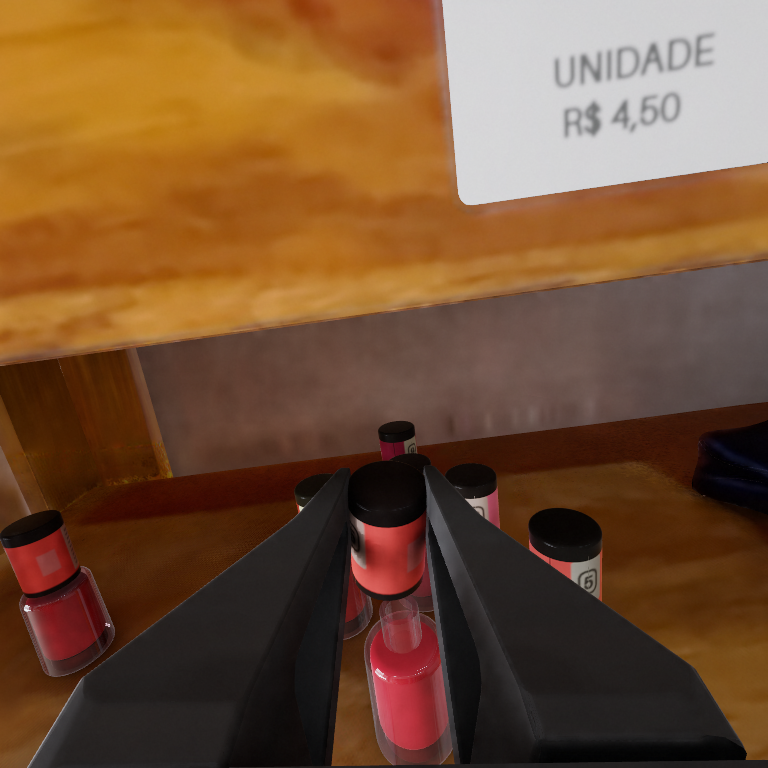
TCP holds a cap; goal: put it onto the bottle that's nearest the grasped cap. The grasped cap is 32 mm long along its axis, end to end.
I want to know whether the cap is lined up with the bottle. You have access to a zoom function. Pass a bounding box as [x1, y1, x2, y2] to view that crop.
[240, 370, 590, 720]
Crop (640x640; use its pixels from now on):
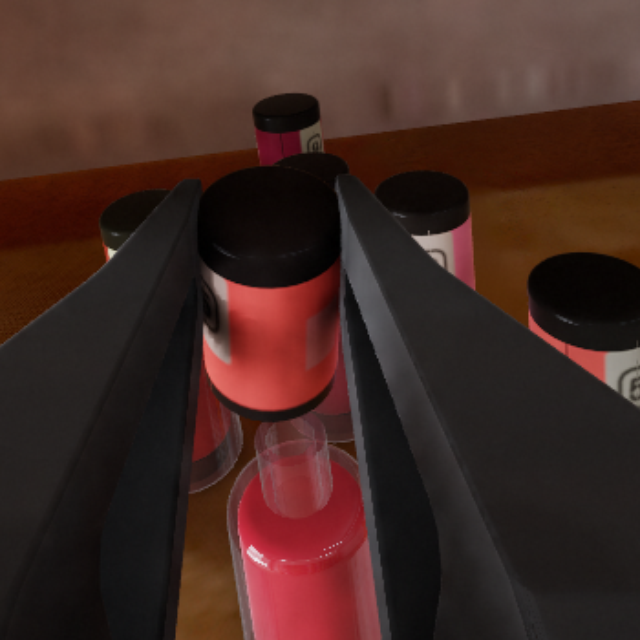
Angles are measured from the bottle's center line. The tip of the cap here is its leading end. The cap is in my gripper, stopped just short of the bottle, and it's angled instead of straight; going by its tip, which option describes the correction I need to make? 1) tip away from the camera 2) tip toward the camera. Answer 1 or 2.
2
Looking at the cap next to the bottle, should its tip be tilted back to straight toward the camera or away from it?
Its tip should be tilted back toward the camera.
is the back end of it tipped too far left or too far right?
right
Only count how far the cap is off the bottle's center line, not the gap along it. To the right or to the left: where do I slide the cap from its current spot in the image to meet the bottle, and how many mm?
To the right, 1 mm
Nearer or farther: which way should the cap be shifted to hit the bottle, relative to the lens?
Farther
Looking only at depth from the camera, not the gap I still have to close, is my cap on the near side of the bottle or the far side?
It's on the near side.
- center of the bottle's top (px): [290, 436]
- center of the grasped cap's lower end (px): [271, 363]
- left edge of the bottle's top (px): [254, 442]
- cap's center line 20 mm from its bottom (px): [269, 268]
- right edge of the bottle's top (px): [325, 429]
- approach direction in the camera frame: [0.13, 0.96, 0.25]
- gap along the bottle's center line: 22 mm
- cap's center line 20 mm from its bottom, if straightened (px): [254, 255]
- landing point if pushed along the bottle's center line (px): [287, 471]
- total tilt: 12°
